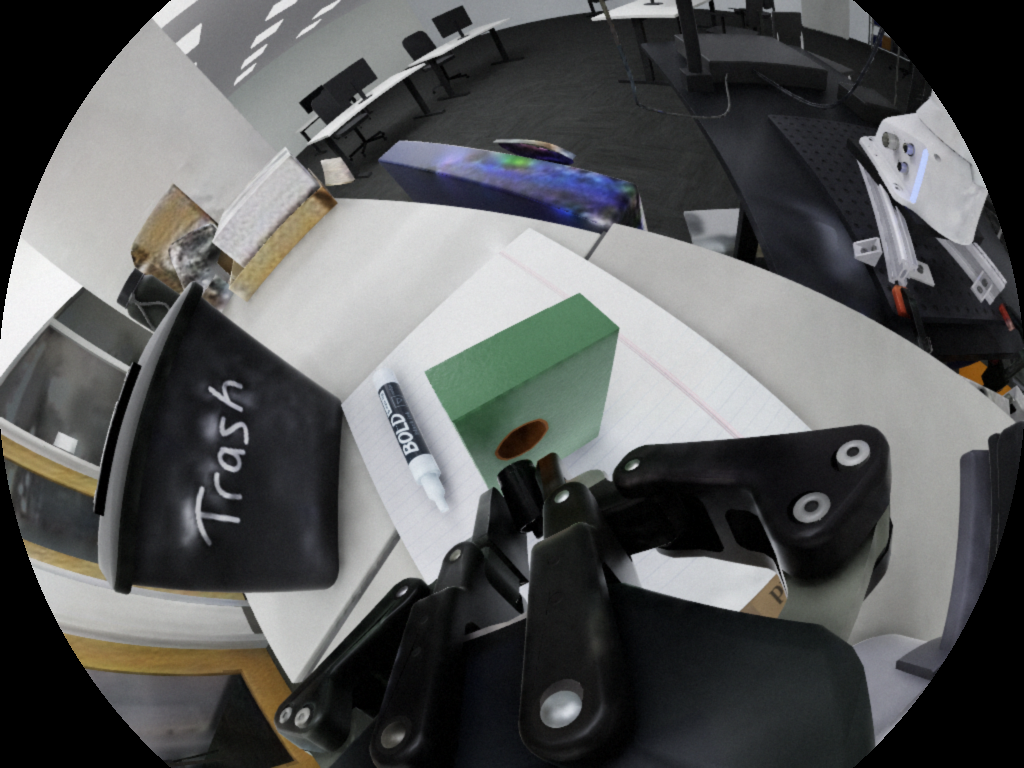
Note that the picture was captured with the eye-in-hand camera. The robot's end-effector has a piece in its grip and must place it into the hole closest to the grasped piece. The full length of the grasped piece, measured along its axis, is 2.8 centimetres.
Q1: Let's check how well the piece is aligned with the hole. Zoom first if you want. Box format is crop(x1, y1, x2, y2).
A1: crop(430, 380, 590, 540)
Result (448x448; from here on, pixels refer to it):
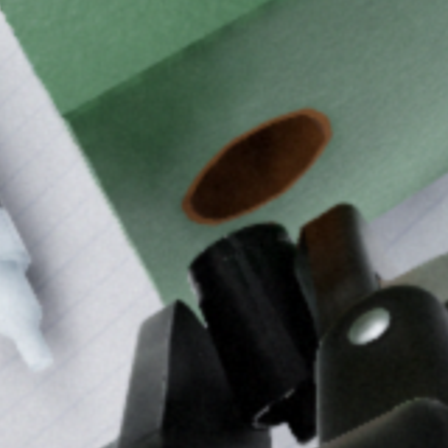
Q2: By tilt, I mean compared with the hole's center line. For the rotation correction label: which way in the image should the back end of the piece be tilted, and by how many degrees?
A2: Right, 5°
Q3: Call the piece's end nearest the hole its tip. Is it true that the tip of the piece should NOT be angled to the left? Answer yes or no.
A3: no
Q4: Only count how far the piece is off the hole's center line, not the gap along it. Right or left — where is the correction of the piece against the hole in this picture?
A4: Right
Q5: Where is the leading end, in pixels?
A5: [236, 252]
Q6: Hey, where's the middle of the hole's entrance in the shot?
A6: [259, 169]
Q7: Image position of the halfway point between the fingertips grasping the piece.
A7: [278, 315]
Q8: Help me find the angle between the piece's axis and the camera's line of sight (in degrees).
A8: 69°
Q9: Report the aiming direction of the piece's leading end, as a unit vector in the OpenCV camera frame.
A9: [-0.42, -0.71, 0.56]
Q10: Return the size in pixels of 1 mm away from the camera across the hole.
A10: 2.9
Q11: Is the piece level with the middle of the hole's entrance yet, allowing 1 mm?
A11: no
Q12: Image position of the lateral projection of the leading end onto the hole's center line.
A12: [292, 216]
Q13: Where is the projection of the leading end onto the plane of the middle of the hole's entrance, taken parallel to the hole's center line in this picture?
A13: [204, 203]
